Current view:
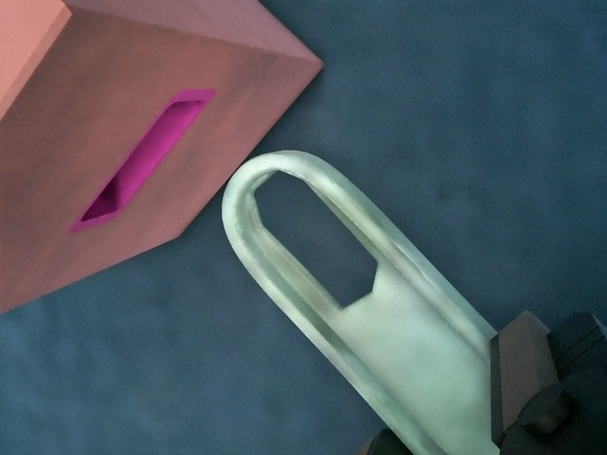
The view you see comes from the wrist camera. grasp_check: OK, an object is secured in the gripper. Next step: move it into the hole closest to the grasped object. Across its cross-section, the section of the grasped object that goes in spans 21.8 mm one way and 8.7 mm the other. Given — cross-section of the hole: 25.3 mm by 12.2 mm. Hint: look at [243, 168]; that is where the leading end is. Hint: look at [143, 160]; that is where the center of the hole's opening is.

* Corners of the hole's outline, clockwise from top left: [172, 100], [207, 100], [119, 210], [77, 223]
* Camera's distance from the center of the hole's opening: 10.9 cm
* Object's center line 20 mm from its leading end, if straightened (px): [331, 253]
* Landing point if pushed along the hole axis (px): [195, 121]
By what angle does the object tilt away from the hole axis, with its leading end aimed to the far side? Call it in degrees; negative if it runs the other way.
1
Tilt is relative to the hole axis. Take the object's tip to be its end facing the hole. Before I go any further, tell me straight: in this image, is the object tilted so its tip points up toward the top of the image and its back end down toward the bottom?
Yes
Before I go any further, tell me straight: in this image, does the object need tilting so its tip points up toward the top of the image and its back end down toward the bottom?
No
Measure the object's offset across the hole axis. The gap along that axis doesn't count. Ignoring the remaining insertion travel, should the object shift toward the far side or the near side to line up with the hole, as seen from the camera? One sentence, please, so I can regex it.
It should shift toward the near side.
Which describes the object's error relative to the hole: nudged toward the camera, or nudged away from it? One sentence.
It's nudged away from the camera.
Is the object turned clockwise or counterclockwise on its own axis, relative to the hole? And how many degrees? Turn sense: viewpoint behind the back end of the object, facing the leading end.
Clockwise, 1°
